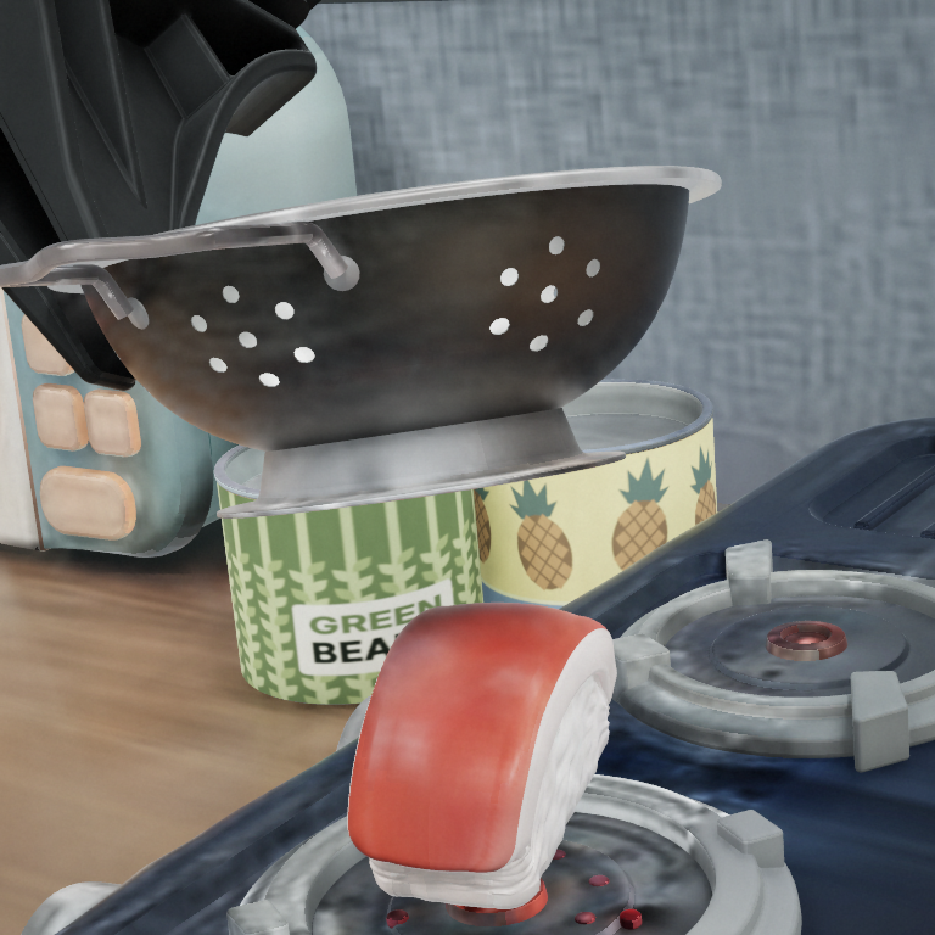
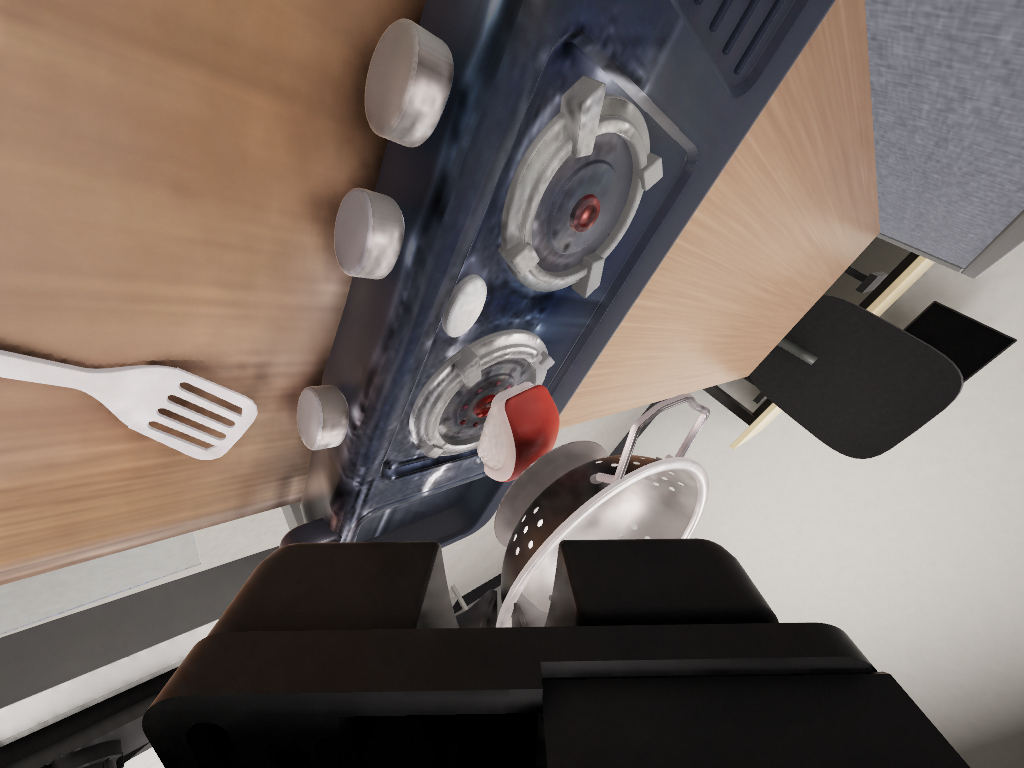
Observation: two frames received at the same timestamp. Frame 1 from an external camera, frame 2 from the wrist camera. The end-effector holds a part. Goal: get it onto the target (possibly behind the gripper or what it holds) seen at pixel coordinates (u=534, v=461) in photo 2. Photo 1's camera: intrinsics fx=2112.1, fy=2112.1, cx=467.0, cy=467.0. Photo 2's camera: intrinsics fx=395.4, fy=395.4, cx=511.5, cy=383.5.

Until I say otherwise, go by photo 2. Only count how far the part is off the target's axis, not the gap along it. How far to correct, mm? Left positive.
-3 mm

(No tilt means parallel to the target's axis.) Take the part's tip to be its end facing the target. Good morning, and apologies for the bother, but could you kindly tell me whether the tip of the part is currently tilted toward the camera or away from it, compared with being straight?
Away

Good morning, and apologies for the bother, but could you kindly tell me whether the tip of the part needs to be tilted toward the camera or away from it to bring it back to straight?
Toward

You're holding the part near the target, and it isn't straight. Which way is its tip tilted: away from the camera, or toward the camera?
away

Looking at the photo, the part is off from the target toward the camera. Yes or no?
Yes

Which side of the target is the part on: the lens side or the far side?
the lens side

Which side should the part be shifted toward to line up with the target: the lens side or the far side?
the far side
